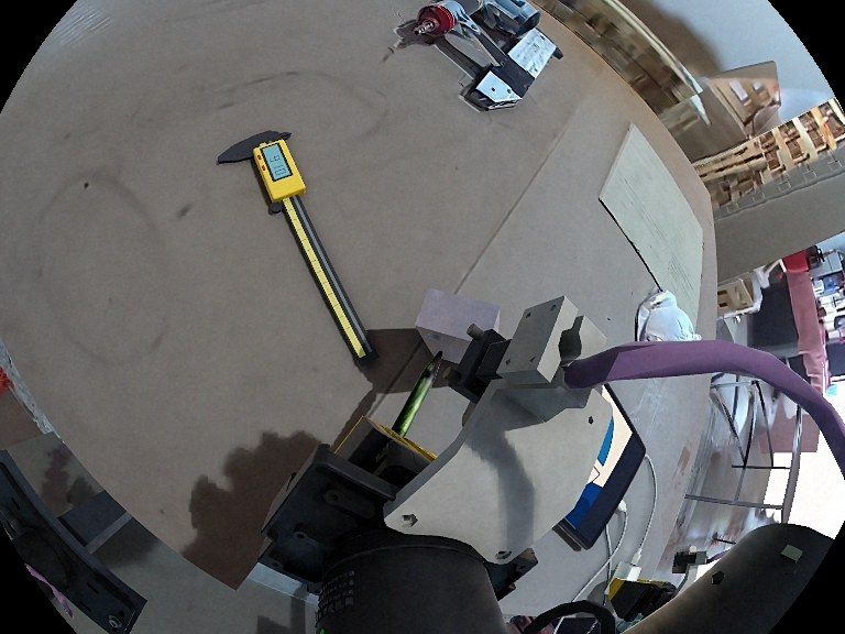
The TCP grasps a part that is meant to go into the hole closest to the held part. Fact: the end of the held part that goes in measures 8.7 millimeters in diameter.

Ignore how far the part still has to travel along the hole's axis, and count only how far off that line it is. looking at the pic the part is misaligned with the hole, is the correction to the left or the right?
to the left
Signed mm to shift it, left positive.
7.1 mm
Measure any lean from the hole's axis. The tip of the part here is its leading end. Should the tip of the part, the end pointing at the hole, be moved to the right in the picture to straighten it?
No
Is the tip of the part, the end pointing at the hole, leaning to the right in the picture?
Yes
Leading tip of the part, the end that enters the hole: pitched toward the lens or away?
Away
